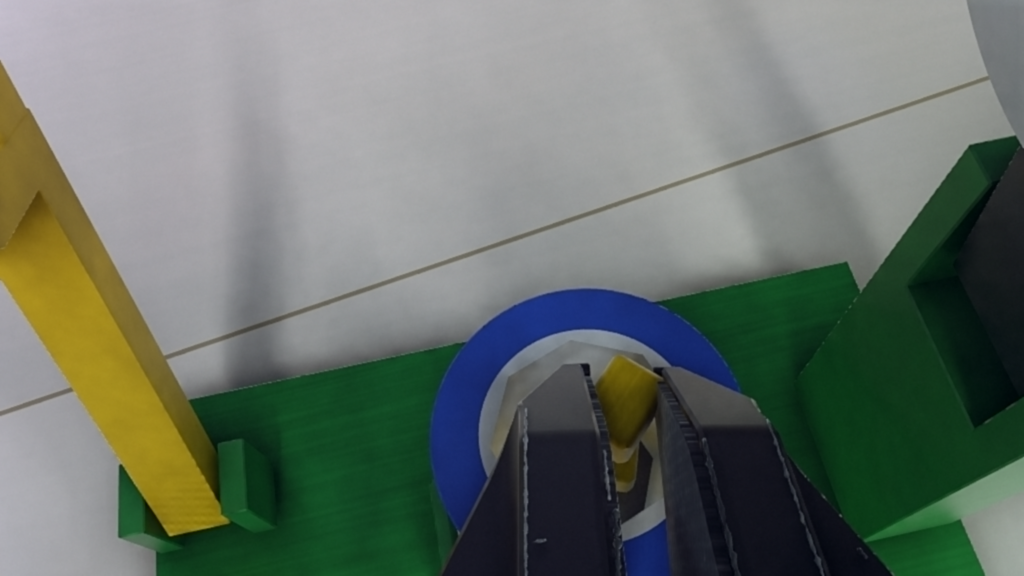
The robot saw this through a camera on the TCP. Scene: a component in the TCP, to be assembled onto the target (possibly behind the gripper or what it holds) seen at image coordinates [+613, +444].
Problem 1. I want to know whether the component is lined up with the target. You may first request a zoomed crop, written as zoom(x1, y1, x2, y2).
zoom(500, 330, 690, 520)
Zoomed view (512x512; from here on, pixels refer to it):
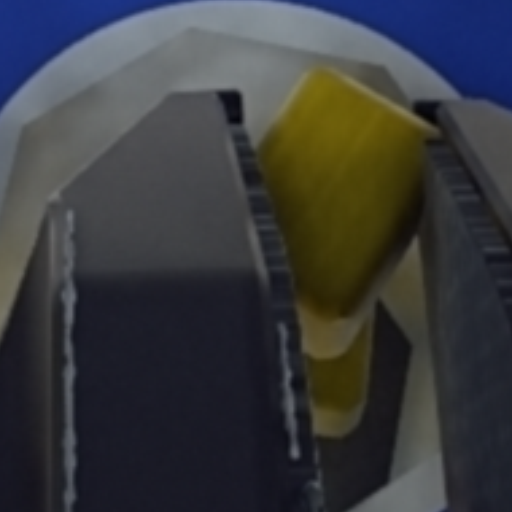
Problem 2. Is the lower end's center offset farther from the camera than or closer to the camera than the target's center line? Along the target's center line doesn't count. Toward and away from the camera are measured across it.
Closer
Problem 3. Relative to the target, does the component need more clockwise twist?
No.
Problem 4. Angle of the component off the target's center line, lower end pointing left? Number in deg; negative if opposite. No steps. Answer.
0
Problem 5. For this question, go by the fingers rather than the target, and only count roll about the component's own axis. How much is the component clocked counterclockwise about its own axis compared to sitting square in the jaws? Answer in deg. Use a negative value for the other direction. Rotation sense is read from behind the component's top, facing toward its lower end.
-34
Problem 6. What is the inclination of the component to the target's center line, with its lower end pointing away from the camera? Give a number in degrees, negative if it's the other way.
0
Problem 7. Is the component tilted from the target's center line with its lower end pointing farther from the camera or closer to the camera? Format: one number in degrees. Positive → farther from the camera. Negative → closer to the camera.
0
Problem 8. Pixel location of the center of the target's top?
(305, 309)
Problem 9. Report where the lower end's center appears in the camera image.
(319, 238)
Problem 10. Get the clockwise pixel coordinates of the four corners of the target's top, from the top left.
(245, 209), (383, 227), (367, 414), (224, 394)
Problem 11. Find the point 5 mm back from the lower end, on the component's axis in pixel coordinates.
(325, 206)
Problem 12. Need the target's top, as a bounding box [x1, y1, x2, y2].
[224, 209, 383, 414]
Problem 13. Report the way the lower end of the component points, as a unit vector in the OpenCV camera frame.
[0.05, 0.44, 0.89]
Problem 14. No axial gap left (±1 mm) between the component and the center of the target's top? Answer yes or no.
No
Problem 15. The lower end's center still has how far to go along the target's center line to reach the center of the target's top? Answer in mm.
20 mm
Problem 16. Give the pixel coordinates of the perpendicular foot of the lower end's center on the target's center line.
(327, 198)
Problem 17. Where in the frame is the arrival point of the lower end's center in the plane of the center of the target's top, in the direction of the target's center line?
(297, 345)
